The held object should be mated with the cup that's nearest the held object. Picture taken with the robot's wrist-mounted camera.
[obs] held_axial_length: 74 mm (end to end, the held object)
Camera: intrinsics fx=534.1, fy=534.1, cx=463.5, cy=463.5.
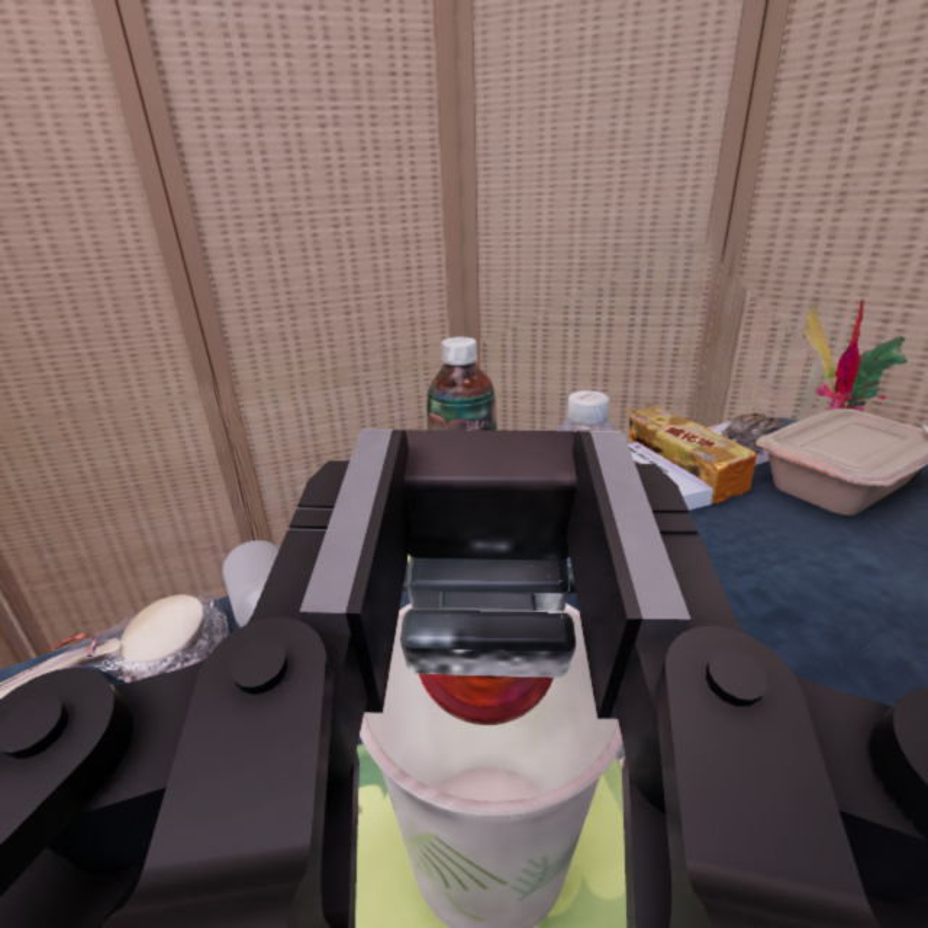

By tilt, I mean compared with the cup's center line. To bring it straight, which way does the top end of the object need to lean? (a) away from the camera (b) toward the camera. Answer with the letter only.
a
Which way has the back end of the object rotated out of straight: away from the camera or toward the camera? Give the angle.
Toward the camera, 20.6°
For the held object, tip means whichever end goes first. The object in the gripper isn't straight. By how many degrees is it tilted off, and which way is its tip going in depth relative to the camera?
20.6°, tip away from the camera
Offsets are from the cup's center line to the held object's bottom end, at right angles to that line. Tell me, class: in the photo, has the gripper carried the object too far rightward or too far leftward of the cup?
It has carried it too far leftward.
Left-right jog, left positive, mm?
-1.0 mm
